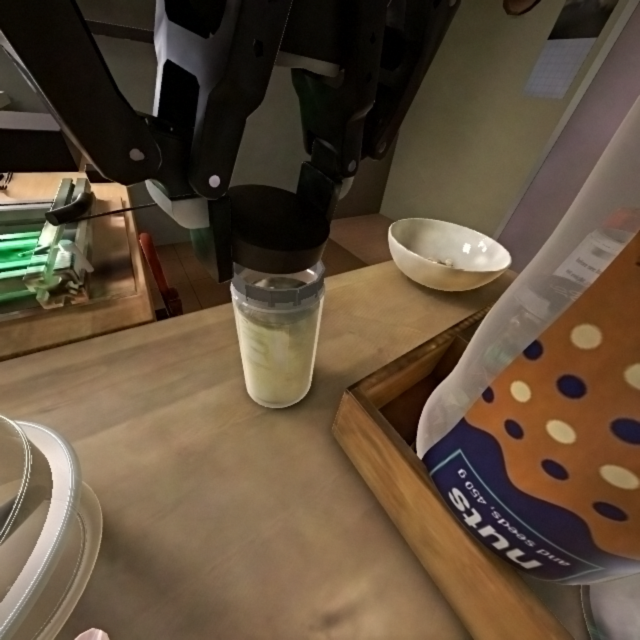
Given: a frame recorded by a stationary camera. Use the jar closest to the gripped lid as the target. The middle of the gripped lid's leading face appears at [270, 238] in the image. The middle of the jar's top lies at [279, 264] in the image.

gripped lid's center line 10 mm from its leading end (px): [273, 219]
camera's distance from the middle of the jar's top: 13.0 cm
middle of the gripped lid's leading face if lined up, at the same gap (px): [279, 243]
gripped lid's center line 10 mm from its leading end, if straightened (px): [269, 217]
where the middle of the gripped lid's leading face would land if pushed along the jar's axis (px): [271, 258]
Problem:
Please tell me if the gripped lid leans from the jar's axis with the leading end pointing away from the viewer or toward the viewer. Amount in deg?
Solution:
12° away
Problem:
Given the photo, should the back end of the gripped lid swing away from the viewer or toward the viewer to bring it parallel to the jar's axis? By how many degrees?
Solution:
12° away
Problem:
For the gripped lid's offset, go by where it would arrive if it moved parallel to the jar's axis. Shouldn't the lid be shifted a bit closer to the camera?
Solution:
Yes
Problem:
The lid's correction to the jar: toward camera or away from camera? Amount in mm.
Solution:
Toward camera, 5 mm.
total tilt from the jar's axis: 14°
